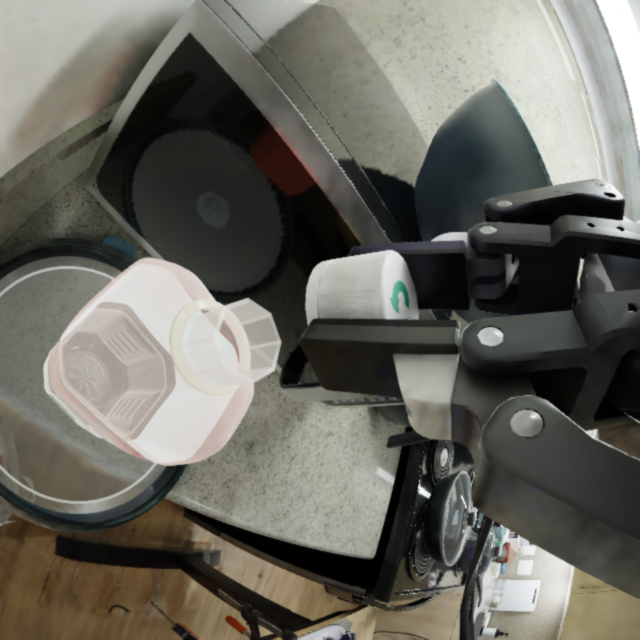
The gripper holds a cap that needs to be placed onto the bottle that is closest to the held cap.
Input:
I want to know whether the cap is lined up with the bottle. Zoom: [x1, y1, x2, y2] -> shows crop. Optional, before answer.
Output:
[120, 230, 430, 540]
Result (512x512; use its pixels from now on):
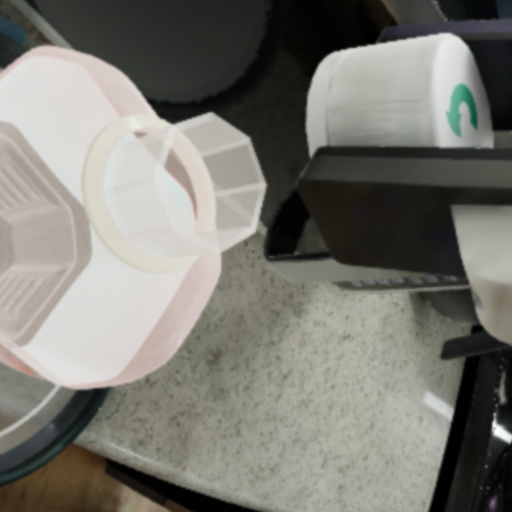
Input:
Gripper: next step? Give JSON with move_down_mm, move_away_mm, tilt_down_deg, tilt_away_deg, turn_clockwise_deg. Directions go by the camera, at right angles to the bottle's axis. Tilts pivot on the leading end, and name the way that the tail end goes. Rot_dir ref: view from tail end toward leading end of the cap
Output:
{"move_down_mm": 2.0, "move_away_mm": -21.0, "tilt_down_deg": -6, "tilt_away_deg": -3, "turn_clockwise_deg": 0}
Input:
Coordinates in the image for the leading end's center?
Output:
(352, 137)
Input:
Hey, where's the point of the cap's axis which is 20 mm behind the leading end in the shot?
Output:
(453, 125)
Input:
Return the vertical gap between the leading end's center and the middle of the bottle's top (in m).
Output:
0.0163 m
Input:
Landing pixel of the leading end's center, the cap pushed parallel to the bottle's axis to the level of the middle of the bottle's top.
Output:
(289, 153)
